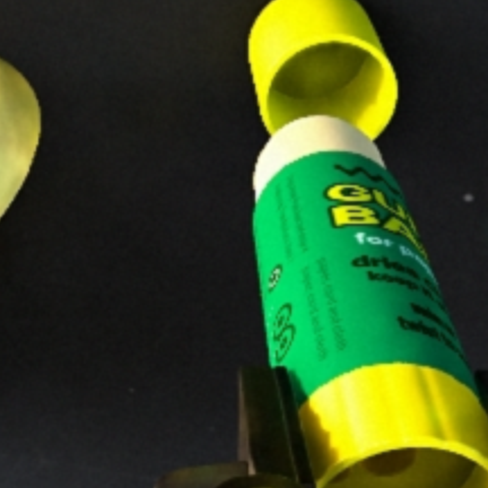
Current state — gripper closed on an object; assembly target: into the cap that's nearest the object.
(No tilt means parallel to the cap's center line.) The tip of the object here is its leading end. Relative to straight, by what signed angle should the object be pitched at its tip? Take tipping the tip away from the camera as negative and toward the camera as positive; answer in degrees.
+7°

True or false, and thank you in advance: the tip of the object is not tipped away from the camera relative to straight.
False

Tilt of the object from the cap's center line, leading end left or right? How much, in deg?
right, 1°

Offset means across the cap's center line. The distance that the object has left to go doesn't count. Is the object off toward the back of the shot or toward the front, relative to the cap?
Toward the back

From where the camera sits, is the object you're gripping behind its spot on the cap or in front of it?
Behind

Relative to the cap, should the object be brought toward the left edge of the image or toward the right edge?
It should be brought toward the right edge.

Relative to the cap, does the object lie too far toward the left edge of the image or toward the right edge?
It lies too far toward the left edge.

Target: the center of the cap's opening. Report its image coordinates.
(328, 99)

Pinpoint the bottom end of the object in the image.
(316, 169)

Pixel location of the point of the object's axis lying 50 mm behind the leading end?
(347, 290)

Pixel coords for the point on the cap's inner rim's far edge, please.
(344, 150)

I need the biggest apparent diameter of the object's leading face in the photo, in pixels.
118 px

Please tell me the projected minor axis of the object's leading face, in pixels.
106 px

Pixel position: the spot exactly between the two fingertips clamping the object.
(374, 430)

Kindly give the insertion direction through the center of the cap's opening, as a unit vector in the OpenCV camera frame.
[-0.11, -0.59, 0.80]

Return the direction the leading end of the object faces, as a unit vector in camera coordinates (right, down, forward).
[-0.06, -0.50, 0.86]

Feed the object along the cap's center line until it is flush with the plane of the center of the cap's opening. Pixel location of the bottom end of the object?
(304, 125)
